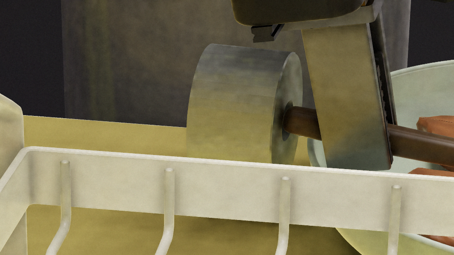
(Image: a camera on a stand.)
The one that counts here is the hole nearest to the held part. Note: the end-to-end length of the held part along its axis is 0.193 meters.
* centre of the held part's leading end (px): [284, 118]
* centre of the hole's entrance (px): [287, 120]
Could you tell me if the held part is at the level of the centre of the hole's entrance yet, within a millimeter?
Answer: yes
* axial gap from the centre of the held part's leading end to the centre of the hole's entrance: 0.5 mm
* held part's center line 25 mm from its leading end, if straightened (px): [349, 125]
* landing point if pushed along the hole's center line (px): [282, 117]
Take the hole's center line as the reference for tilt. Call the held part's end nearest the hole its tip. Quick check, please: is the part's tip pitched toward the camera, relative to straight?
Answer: Yes
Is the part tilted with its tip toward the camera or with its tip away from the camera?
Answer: It's tilted 3° with its tip toward the camera.
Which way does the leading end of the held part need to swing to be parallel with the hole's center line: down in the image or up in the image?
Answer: down
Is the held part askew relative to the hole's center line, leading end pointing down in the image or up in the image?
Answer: up
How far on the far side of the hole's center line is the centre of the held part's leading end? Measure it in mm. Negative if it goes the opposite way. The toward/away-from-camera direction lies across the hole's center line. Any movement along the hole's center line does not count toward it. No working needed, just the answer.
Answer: -9.5
